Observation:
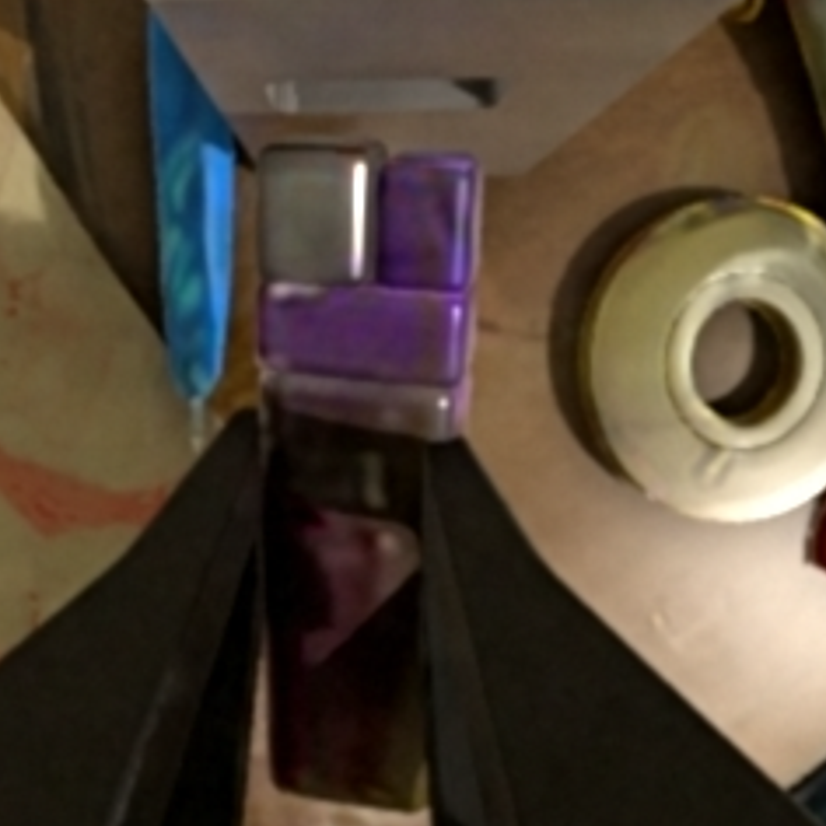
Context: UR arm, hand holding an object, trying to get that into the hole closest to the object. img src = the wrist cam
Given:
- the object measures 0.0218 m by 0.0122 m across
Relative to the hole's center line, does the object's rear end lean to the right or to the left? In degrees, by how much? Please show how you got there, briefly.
Leading end at (369, 141)
50 mm back along its center line: (358, 580)
If it were straight, that would be at (383, 630)
The difference has a component of 26.2 px to the left
At about 9.23 px/mm, that's 26.2 / 9.23 = 2.8 mm
Its rear end leans asin(2.8 / 50) = 3° that way, so its leading end points to the right
Final answer: 3° left

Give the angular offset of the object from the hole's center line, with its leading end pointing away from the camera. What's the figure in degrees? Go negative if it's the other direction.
-15

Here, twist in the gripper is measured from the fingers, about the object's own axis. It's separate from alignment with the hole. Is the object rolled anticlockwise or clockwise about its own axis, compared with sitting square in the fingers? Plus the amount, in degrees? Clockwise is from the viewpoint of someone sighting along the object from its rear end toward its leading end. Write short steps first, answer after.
Across its leading end, its midline runs from (270, 137) to (473, 146)
Square in the fingers, that would run from (266, 139) to (473, 144)
So it's rolled about 11° anticlockwise
Final answer: 11° anticlockwise

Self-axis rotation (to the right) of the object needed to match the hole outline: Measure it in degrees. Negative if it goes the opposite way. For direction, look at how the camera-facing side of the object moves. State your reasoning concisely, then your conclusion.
Across its leading end, its midline runs from (270, 137) to (473, 146)
Matched to the hole, that would run from (266, 139) to (473, 144)
So it's rolled about 12° to the left
Final answer: 12

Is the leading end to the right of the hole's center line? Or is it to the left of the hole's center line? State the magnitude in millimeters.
2.0 mm left

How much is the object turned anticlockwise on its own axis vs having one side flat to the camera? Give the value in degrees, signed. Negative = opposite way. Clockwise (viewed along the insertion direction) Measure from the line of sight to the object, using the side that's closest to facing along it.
11

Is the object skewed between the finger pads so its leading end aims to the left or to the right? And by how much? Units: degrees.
1° right

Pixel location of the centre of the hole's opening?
(388, 96)

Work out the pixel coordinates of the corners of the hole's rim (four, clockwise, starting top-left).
(263, 83), (516, 77), (494, 108), (275, 113)

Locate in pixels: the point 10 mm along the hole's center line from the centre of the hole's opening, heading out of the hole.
(390, 188)

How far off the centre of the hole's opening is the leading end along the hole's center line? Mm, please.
5.8 mm

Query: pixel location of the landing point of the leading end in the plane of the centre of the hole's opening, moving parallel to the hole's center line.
(368, 85)

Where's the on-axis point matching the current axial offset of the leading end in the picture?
(389, 149)

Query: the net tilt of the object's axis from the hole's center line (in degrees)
16
